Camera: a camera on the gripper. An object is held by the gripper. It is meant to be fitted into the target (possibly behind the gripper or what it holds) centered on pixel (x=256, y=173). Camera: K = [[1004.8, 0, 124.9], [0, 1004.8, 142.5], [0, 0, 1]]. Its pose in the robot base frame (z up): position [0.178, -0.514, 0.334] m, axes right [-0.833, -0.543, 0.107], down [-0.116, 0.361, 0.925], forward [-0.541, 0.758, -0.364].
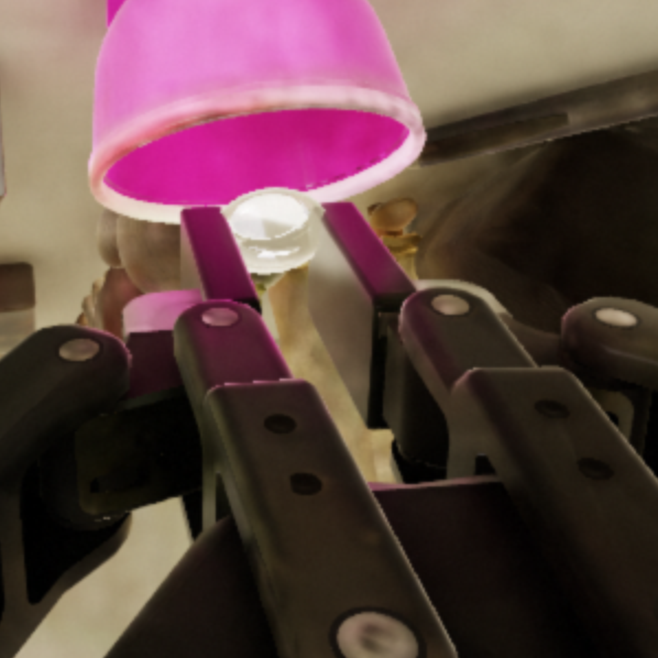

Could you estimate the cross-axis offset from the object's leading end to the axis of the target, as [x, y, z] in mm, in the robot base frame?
[0.3, 0.5, 0.0]
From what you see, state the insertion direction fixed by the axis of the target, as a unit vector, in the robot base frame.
[0.00, 0.00, -1.00]
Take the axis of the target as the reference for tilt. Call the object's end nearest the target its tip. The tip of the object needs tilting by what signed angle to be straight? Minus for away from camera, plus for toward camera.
+21°
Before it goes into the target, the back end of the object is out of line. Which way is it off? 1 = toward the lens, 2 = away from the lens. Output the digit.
1
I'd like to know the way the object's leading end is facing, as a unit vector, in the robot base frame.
[-0.23, 0.27, -0.93]
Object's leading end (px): [267, 216]
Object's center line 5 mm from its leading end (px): [271, 240]
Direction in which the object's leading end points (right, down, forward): [-0.06, -0.74, 0.67]
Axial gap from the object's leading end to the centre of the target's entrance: 8.1 mm
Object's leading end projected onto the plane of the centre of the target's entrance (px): [259, 172]
